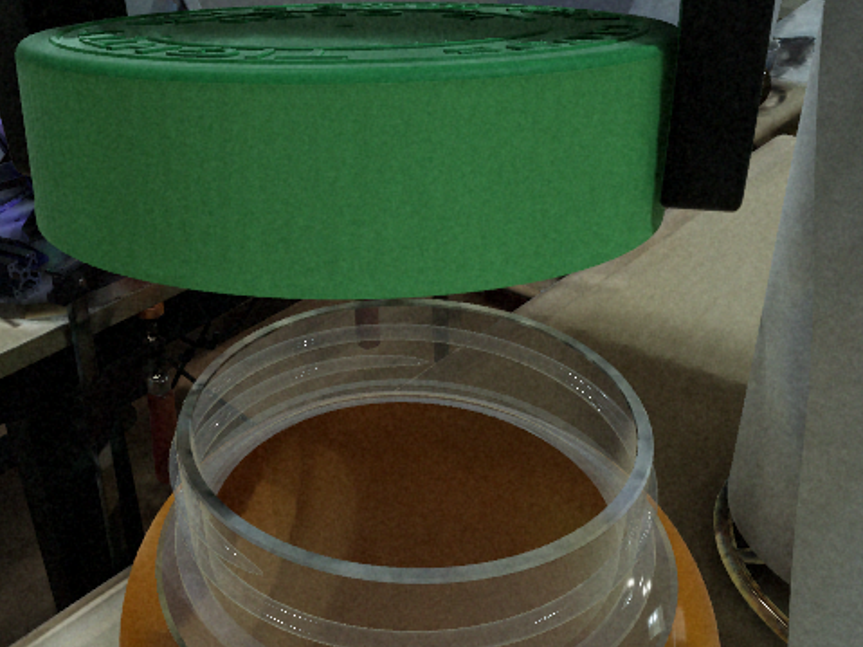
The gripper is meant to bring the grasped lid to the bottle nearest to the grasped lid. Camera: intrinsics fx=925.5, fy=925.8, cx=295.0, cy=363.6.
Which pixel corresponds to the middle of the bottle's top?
(406, 409)
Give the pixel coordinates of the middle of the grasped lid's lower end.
(344, 191)
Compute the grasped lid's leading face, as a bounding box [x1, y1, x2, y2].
[36, 132, 662, 299]
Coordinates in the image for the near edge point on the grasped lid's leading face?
(334, 299)
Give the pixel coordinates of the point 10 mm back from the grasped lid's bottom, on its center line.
(344, 103)
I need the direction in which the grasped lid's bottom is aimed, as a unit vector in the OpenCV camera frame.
[0.02, 0.91, 0.42]
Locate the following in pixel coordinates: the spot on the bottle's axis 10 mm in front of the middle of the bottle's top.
(407, 344)
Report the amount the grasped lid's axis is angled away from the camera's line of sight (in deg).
75.4
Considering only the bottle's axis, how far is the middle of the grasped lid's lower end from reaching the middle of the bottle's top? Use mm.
30.0 mm
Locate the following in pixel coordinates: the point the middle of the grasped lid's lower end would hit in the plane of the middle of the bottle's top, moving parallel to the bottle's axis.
(351, 401)
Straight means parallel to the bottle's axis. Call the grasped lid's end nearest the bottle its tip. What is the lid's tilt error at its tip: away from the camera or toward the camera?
The tip is off by 7.6° toward the camera.
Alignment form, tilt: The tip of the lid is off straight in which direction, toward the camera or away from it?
The tip is off straight by 7.6° toward the camera.
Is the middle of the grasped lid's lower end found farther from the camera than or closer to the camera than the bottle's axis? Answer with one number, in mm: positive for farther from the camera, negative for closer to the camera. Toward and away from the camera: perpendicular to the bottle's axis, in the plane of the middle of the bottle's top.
2.0
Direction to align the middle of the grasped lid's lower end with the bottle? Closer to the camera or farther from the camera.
Closer
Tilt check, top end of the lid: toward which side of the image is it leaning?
Right
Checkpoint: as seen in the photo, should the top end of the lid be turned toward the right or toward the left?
left
